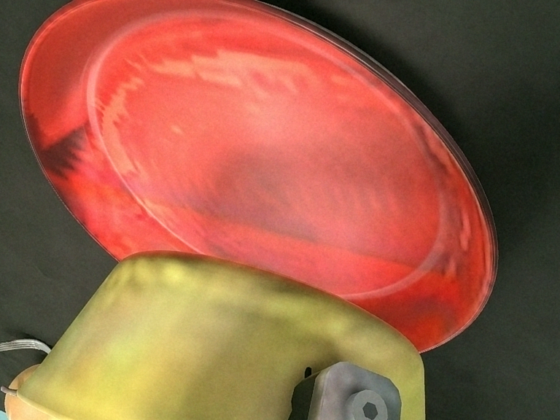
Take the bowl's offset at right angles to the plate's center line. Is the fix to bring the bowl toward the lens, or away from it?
Away from the lens, 21 mm.
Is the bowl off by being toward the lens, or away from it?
Toward the lens, 21 mm.
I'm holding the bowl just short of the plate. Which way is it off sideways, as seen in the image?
Right.
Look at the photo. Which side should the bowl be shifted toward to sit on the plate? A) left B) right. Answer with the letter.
A
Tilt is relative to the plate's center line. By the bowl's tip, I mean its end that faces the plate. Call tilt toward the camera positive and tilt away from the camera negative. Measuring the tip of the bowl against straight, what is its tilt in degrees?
+15°
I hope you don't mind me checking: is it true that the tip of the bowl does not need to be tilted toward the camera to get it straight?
Yes
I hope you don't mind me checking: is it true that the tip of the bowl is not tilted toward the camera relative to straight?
No
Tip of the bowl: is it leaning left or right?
Left.
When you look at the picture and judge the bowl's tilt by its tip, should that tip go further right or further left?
The tip should go further right.
